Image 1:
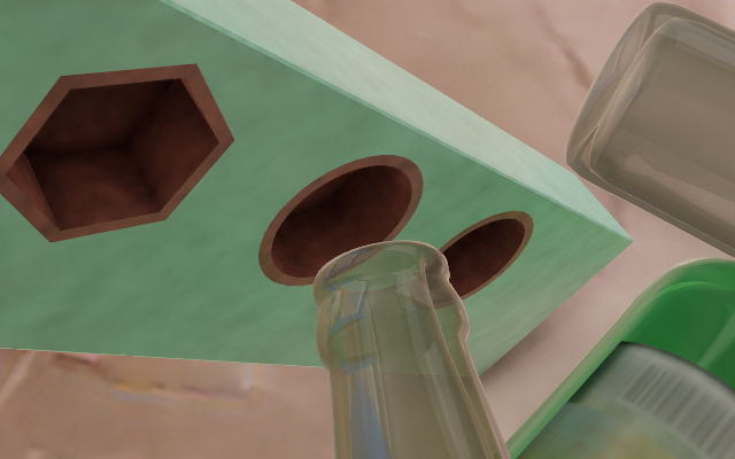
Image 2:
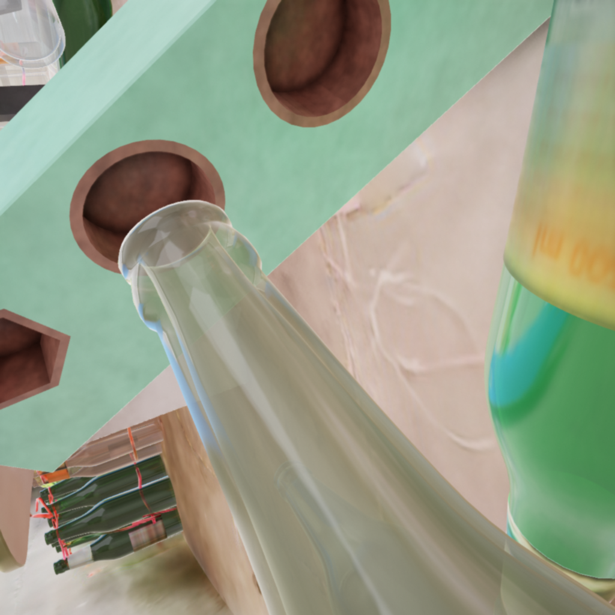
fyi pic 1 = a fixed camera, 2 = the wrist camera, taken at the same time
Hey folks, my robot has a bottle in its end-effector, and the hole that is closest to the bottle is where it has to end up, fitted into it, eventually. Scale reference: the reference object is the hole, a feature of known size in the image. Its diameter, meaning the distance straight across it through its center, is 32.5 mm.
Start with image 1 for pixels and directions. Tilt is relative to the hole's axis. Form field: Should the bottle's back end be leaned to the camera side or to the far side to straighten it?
The back end should be leaned 2° to the camera side.

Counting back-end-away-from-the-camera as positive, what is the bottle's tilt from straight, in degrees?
2 degrees

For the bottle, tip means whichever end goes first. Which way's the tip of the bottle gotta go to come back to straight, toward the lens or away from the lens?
Away

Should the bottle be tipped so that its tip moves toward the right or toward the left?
Its tip should move toward the left.

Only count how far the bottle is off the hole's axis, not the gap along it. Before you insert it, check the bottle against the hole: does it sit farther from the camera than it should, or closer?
Farther

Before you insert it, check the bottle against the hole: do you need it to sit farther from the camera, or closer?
Closer

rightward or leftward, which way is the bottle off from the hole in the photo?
rightward

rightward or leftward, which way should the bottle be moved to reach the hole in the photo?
leftward
